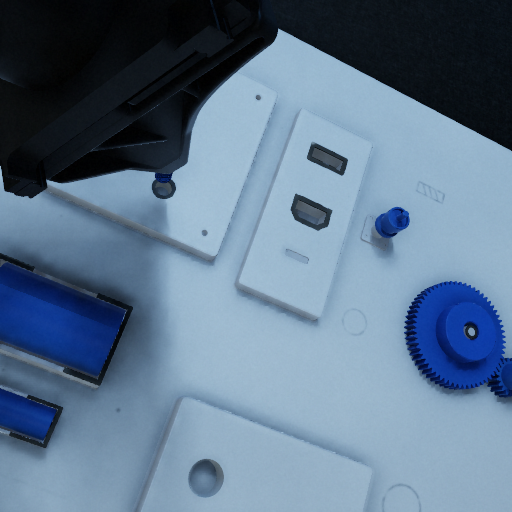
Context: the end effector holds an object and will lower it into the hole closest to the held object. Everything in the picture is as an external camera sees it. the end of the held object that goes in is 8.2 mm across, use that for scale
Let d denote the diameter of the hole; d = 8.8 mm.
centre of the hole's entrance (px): (163, 187)
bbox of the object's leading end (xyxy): [154, 168, 171, 183]
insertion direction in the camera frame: [-0.31, 0.26, 0.91]
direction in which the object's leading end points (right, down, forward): [-0.25, 0.36, 0.90]
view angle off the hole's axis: 24°
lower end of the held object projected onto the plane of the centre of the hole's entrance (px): (157, 189)
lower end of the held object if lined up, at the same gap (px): (170, 174)
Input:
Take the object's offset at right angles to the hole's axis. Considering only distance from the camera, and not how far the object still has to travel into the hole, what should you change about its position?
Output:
Move it farther from the camera
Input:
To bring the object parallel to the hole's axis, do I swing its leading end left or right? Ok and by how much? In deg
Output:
Unclear from this view: probably between 11° left and 26° right. I'd look again from closer, or from another side.
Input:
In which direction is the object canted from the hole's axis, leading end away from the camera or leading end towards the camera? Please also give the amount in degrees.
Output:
Hard to tell from this view: somewhere between 19° towards and 19° away. A closer look or another angle would help.
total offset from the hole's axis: 3.7 mm
